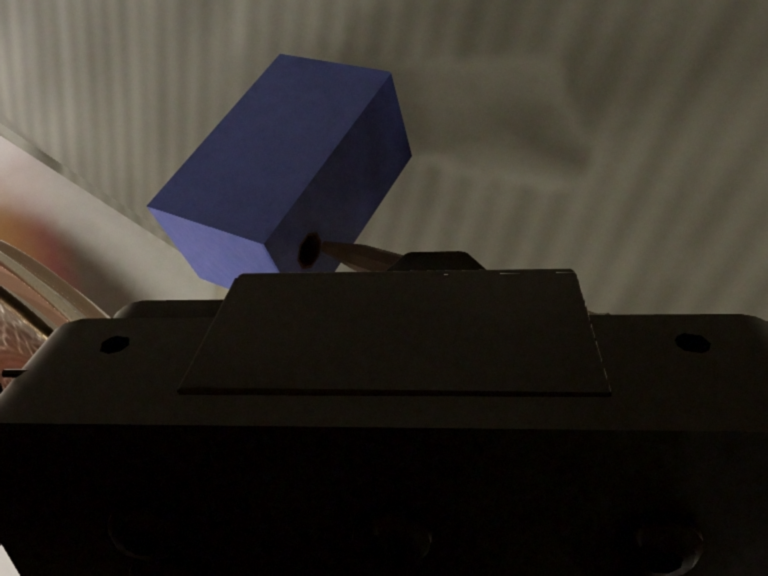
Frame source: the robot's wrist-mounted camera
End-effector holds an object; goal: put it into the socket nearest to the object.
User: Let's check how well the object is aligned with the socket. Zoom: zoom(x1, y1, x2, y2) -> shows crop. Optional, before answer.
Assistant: zoom(290, 200, 430, 340)
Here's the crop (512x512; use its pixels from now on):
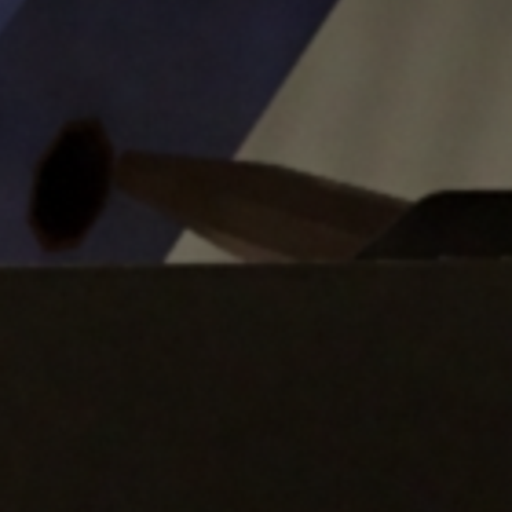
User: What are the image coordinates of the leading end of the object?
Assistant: (123, 168)
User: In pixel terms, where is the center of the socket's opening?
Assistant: (71, 185)
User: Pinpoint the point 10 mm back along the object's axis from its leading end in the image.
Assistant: (232, 203)
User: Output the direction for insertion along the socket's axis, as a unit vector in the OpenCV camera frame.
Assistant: [-0.85, -0.28, 0.44]
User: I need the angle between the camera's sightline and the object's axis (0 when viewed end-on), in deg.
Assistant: 52
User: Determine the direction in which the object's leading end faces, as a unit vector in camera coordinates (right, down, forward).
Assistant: [-0.80, -0.27, 0.54]
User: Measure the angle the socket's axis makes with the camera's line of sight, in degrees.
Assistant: 57
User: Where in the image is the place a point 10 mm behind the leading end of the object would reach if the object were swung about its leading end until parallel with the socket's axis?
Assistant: (240, 205)
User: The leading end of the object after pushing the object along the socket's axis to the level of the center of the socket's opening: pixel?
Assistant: (96, 160)
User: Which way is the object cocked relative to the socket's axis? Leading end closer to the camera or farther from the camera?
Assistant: Farther
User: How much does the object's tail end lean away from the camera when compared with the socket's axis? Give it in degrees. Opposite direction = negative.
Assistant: -6
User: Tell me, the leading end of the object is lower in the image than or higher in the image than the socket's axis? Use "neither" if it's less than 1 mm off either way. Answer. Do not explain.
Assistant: Higher
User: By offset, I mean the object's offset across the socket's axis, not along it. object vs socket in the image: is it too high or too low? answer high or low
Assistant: high
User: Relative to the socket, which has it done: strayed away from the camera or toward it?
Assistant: away
